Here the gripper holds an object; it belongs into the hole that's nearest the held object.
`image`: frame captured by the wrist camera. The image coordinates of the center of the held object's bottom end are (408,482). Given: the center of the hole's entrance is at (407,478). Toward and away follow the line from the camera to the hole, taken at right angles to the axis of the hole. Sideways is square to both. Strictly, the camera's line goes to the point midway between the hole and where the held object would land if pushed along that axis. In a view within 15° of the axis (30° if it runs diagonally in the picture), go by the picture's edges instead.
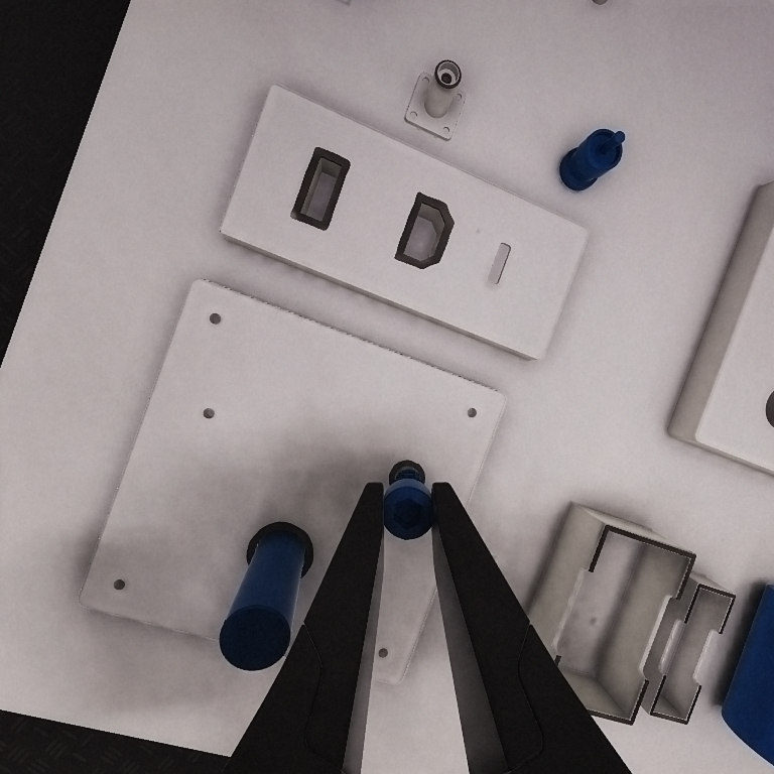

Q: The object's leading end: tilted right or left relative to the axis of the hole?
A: right
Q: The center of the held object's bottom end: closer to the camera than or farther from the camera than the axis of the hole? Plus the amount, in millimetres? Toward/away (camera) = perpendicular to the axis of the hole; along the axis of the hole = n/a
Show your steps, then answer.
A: Leading end at (408,482), hole at (407,478)
Gap along the axis ≈ 12.9 mm
Pushed straight in, it lands at (401,470)
Its miss has a component of 9.7 px closer to the camera
Scale that way ≈ 2.81 px/mm
Offset = 9.7 / 2.81 = 3.5 mm
So: closer, 3.5 mm
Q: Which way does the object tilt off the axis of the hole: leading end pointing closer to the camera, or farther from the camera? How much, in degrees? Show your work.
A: Leading end at (408,482)
20 mm back along its center line: (408,502)
If it were straight, that would be at (422,505)
The difference has a component of 9.7 px closer to the camera
At about 3.7 px/mm, that's 9.7 / 3.7 = 2.6 mm
Its tail end leans asin(2.6 / 20) = 7° that way, so its leading end points farther from the camera
So: farther, 7°
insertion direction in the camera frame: [-0.13, -0.06, 0.99]
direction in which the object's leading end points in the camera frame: [0.06, -0.02, 1.00]
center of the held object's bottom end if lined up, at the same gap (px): (414,490)
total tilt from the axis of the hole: 11°
